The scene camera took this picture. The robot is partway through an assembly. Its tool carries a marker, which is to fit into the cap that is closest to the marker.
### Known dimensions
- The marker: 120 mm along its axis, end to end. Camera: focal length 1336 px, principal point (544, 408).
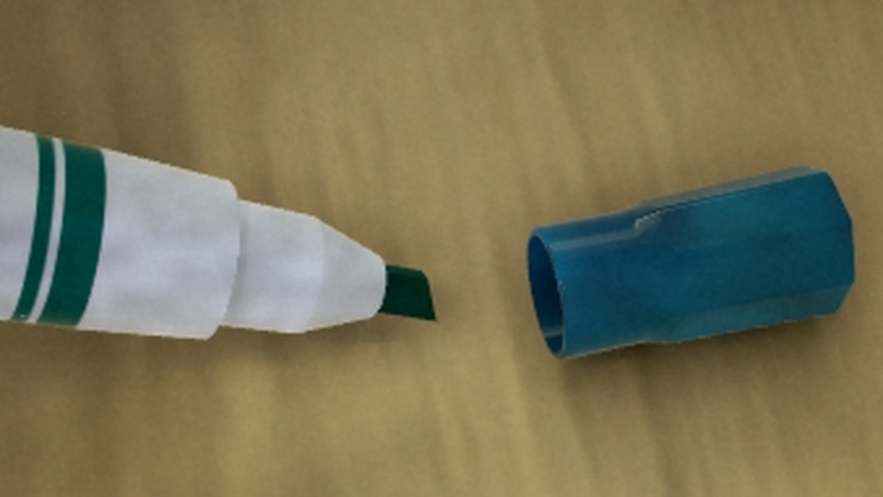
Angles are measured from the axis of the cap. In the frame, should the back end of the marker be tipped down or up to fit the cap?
down
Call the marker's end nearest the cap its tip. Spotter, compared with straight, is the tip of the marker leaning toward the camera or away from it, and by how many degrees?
Away from the camera, 18°
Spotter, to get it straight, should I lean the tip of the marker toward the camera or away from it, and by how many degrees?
Toward the camera, 18°
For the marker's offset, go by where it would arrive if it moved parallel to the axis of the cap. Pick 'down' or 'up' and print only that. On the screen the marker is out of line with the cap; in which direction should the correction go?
down
